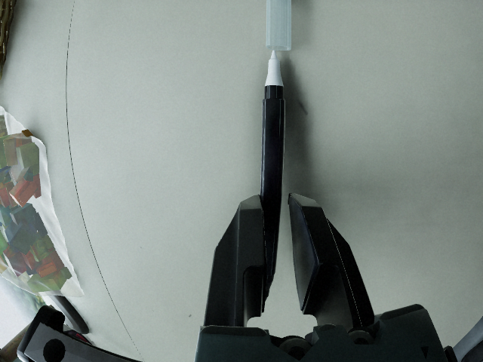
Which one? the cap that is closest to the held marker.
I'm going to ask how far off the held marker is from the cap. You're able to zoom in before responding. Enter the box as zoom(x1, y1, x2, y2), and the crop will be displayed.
zoom(220, 0, 320, 100)
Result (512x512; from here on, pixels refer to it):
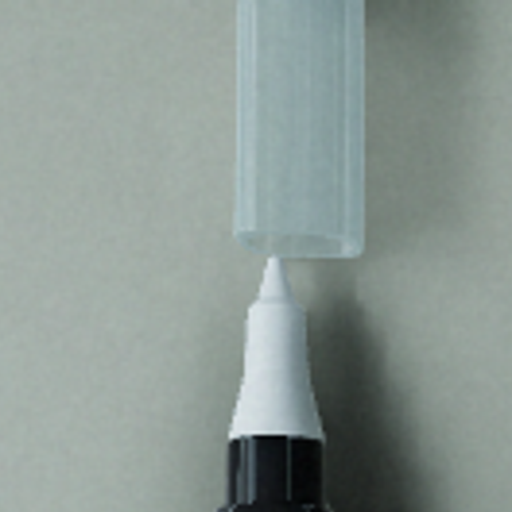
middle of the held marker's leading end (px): (276, 254)
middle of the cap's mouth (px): (300, 245)
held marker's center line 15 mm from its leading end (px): (276, 416)
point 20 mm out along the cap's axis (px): (293, 470)
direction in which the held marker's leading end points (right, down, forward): [0.01, -0.97, -0.23]
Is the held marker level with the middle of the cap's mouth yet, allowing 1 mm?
yes
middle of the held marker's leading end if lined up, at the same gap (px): (299, 250)
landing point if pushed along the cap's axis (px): (276, 249)
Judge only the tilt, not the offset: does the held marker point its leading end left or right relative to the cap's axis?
left
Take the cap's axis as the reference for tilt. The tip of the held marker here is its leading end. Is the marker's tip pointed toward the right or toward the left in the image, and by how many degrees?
Toward the left, 2°
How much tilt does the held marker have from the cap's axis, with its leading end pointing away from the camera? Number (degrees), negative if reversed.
8
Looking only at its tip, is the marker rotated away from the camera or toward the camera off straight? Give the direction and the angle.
Away from the camera, 8°
